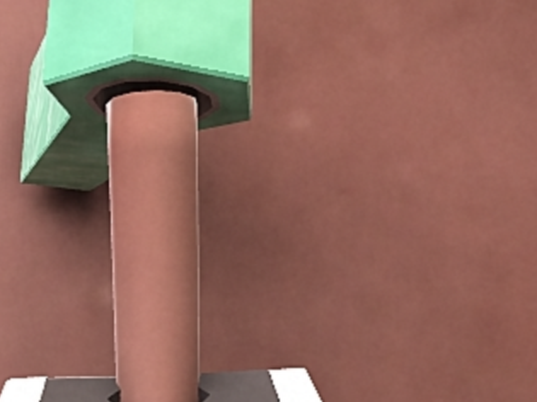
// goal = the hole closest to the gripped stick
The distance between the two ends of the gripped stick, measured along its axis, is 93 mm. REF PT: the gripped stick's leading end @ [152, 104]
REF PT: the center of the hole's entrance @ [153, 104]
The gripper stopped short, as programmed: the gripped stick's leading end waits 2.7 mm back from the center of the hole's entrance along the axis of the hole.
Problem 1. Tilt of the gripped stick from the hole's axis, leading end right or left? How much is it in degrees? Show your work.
Leading end at [152, 104]
30 mm back along its center line: [158, 339]
If it were straight, that would be at [142, 340]
The difference has a component of 16.9 px right
At about 8.23 px/mm, that's 16.9 / 8.23 = 2.1 mm
Its tail end leans asin(2.1 / 30) = 4° that way, so its leading end points left
Answer: 4° left
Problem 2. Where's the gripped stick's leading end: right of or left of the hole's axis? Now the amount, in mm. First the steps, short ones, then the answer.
Leading end at [152, 104], hole at [153, 104]
Gap along the axis ≈ 2.7 mm
Pushed straight in, it lands at [152, 84]
Its miss has a component of 1.2 px left
Scale that way ≈ 7.29 px/mm
Offset = 1.2 / 7.29 = 0.2 mm
Answer: 0.2 mm left
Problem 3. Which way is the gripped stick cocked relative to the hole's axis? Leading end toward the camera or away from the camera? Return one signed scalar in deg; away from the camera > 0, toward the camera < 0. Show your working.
If it were straight, the gripped stick would be seen about 70° from end-on
It's seen about 74° from end-on
Its tail end leans 74 - 70 = 4° away from the camera, so its leading end points toward the camera
Answer: -4
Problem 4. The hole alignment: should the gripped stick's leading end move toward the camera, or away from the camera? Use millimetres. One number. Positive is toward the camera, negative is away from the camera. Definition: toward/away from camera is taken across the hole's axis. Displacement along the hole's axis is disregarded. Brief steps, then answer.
Leading end at [152, 104], hole at [153, 104]
Gap along the axis ≈ 2.7 mm
Pushed straight in, it lands at [152, 84]
Its miss has a component of 19.2 px toward the camera
Scale that way ≈ 2.57 px/mm
Offset = 19.2 / 2.57 = 7.5 mm
Answer: -7.5
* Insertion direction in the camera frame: [0.03, -0.97, 0.24]
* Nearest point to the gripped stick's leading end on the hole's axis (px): [152, 122]
